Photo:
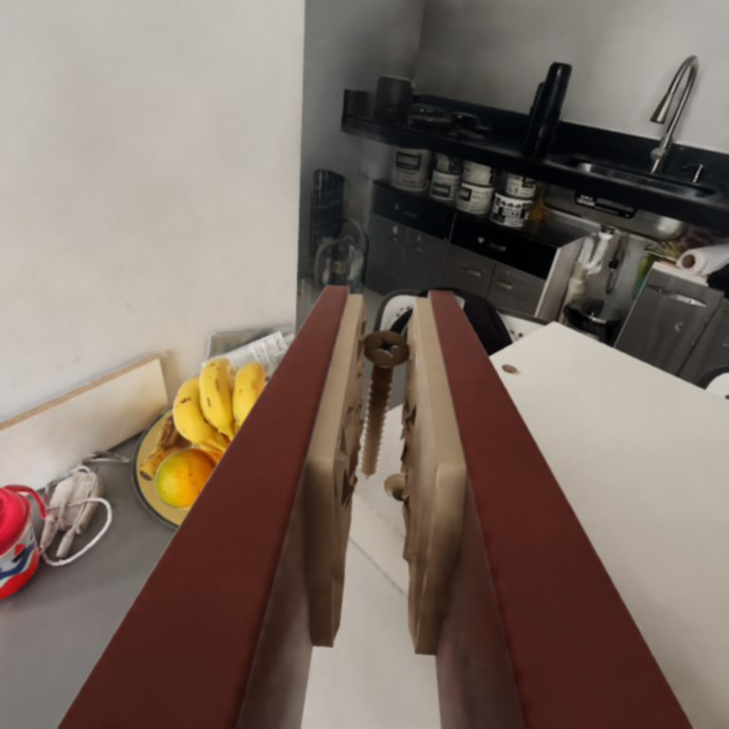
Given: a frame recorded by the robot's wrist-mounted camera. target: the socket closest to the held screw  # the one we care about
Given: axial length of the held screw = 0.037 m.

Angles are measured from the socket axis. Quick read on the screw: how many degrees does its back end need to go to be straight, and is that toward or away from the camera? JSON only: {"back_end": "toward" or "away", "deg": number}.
{"back_end": "away", "deg": 11}
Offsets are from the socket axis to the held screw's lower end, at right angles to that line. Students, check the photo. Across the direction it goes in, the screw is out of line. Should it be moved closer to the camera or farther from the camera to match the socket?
Farther
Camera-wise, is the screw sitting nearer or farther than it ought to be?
nearer
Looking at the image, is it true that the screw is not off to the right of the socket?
Yes
